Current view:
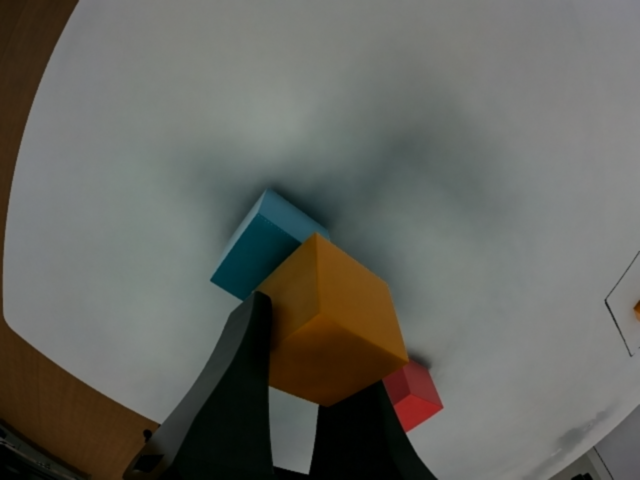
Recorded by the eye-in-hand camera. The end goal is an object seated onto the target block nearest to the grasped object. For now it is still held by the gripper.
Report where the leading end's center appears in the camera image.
(319, 288)

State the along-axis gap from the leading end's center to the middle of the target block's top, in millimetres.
8.4 mm

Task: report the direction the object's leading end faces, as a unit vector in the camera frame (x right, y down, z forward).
[-0.04, -0.56, 0.83]

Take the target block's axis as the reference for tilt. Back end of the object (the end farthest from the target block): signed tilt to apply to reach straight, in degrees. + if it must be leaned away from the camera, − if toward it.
-9°

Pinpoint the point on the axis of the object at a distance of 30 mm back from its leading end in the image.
(322, 347)

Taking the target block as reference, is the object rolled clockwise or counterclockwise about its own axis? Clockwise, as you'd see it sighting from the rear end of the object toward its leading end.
Clockwise

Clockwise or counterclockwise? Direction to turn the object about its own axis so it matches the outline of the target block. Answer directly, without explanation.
Counterclockwise

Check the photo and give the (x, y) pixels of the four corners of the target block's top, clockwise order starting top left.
(257, 212), (337, 267), (282, 325), (207, 281)

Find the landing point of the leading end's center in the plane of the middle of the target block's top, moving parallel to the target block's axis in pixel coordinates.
(318, 277)

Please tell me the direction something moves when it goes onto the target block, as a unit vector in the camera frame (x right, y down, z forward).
[-0.06, -0.42, 0.90]

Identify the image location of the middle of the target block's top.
(270, 275)

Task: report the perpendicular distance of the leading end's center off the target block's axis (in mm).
20.7 mm
